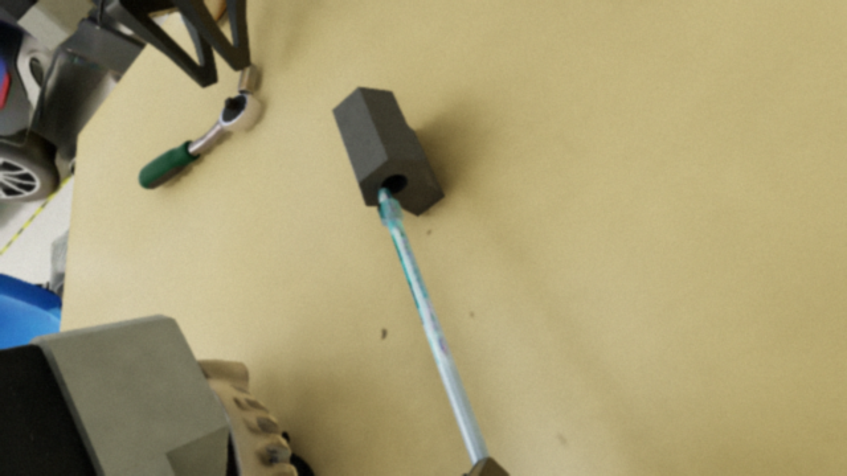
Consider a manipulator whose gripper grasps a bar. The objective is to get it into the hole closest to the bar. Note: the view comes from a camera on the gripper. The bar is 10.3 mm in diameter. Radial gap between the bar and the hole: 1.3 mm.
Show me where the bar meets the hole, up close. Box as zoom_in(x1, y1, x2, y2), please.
zoom_in(320, 140, 460, 280)
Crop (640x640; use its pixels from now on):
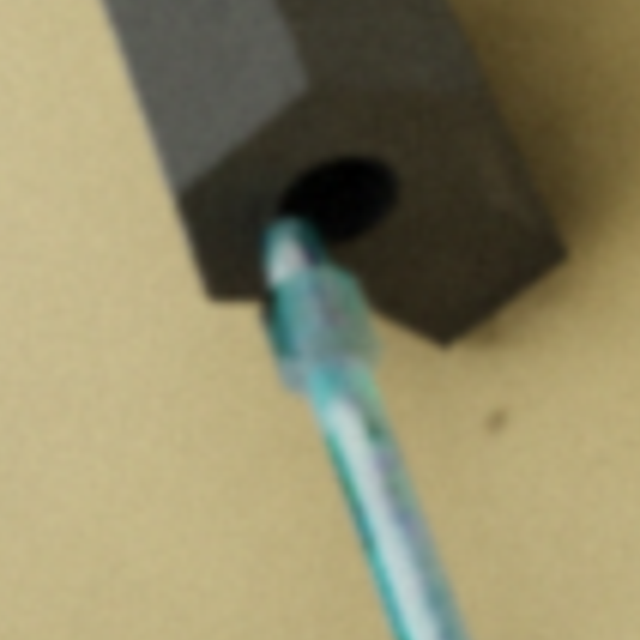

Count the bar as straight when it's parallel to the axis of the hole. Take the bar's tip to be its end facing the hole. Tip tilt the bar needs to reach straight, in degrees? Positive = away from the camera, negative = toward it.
-5°

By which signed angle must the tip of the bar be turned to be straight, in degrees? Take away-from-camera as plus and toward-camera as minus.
-5°
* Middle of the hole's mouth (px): (338, 202)
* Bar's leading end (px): (285, 235)
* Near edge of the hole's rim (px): (324, 163)
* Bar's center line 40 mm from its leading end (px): (395, 537)
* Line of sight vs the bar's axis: 46°
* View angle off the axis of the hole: 51°
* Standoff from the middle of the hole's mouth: 1.8 mm
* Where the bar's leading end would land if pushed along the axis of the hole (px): (280, 222)
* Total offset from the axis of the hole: 6.3 mm
